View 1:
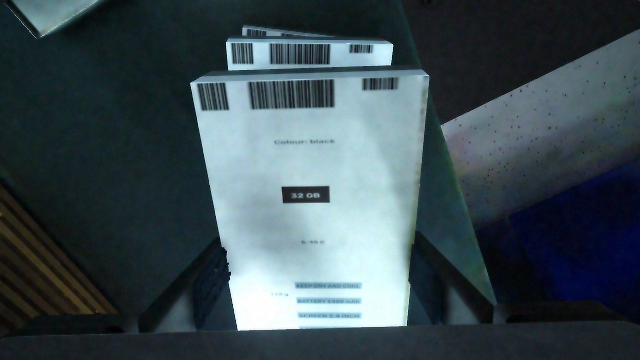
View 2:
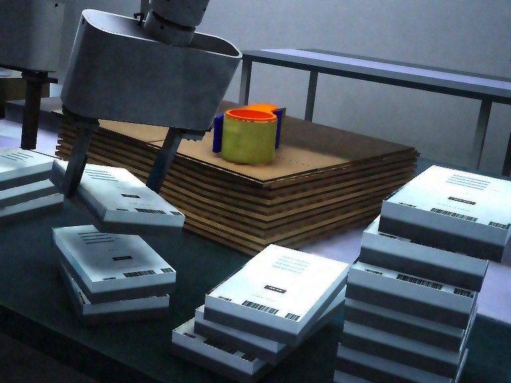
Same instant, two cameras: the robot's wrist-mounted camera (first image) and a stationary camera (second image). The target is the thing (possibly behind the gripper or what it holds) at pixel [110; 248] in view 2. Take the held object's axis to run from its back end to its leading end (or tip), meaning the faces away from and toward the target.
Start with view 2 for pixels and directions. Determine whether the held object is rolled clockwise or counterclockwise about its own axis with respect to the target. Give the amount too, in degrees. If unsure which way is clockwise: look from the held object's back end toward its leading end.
counterclockwise, 4°
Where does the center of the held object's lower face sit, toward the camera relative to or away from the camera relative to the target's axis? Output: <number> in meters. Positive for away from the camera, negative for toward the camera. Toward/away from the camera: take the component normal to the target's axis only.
+0.0034
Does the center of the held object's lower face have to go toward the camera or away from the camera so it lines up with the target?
toward
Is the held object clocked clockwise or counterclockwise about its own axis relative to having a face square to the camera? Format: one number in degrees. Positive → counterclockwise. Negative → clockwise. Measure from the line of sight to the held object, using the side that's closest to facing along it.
+27
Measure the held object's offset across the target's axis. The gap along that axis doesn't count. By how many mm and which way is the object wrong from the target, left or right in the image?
1.1 mm left
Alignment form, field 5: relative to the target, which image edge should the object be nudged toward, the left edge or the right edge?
Right edge
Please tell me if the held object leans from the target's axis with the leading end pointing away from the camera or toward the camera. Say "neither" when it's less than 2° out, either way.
neither
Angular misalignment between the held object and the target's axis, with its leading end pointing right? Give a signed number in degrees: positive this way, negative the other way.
-11
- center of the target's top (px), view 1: (309,173)
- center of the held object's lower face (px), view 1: (319,221)
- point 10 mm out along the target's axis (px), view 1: (311,181)
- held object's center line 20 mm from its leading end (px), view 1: (316,244)
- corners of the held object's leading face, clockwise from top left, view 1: (210,70), (416,64), (396,328), (253,326)
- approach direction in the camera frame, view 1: [-0.14, -0.48, 0.87]
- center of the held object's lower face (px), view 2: (111,207)
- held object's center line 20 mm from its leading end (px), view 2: (115,190)
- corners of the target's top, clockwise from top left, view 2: (51,227), (124,221), (176,271), (92,282)
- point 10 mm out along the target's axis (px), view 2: (110,239)
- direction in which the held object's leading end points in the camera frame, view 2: [-0.28, 0.93, 0.22]
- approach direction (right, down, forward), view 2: [-0.10, 0.95, 0.28]
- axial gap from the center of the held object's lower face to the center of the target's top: 0.0457 m
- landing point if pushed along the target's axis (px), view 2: (109,247)
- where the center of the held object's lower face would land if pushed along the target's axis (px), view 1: (309,178)
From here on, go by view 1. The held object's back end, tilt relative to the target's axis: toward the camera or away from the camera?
toward
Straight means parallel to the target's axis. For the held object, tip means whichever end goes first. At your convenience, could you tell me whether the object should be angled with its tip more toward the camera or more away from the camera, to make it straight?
Toward
